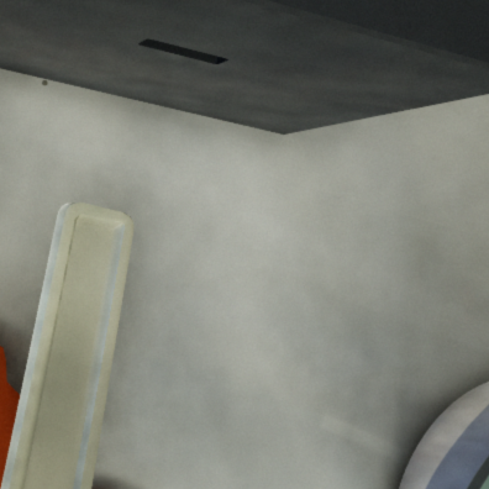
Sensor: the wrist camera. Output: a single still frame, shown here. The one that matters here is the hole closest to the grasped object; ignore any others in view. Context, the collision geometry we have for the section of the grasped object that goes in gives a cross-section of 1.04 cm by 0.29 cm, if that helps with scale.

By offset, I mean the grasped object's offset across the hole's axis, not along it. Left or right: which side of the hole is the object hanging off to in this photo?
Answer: left

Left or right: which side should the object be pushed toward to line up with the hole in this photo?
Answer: right

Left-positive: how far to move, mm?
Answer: -7.3 mm

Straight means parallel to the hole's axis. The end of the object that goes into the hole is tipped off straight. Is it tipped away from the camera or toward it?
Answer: away
